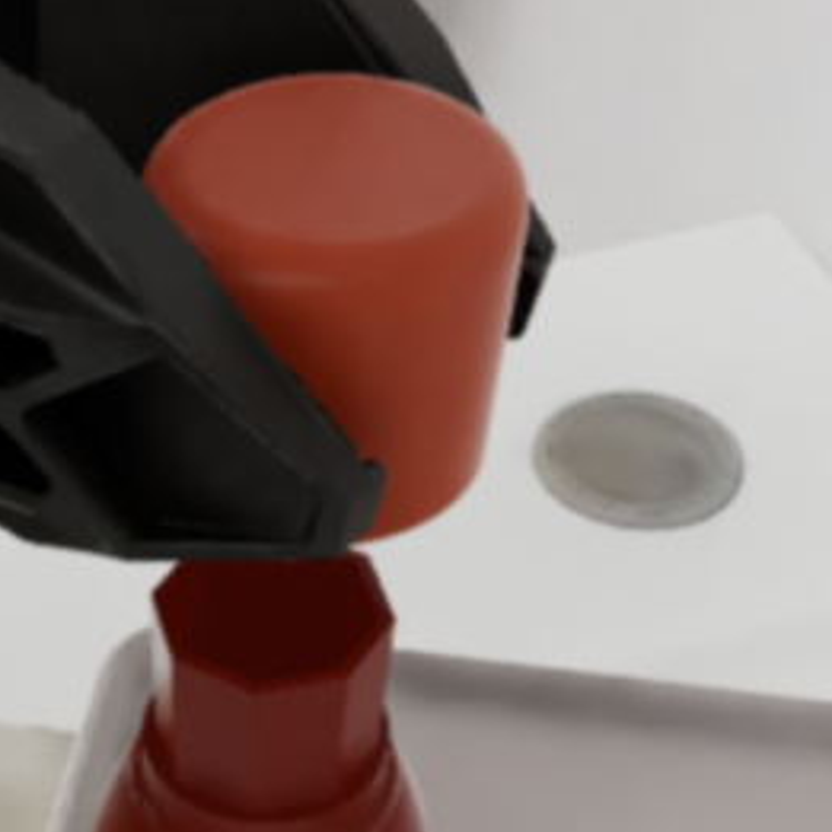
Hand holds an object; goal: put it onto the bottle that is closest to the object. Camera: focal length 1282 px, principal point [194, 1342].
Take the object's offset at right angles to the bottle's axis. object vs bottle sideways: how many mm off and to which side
3.0 mm, right
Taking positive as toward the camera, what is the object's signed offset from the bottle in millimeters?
-0.8 mm
